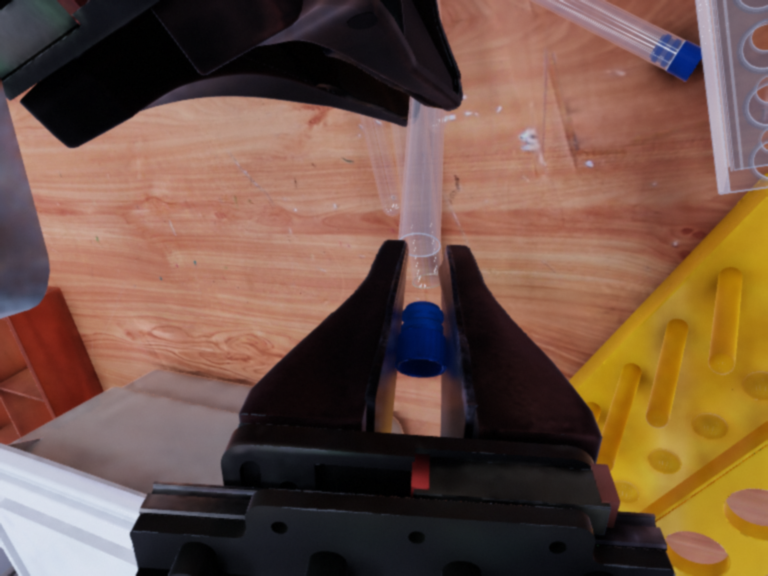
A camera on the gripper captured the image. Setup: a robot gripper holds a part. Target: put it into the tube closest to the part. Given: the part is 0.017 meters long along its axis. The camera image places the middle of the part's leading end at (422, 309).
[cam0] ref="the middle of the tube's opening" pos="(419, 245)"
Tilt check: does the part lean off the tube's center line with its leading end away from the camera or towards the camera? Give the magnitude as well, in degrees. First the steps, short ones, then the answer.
If it were straight, the part would be seen about 63° from end-on
It's seen about 62° from end-on
Its rear end leans 63 - 62 = 1° towards the camera, so its leading end points away from the camera
Answer: 1° away
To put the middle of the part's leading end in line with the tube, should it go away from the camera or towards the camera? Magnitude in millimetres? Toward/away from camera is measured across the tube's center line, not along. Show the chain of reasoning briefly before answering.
Leading end at (422, 309), tube at (419, 245)
Gap along the axis ≈ 20.1 mm
Pushed straight in, it lands at (426, 245)
Its miss has a component of 0.4 px towards the camera
Scale that way ≈ 1.95 px/mm
Offset = 0.4 / 1.95 = 0.2 mm
Answer: 0.2 mm away
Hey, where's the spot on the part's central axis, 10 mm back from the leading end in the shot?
(421, 344)
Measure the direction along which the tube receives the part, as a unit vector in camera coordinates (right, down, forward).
[0.07, -0.87, 0.48]
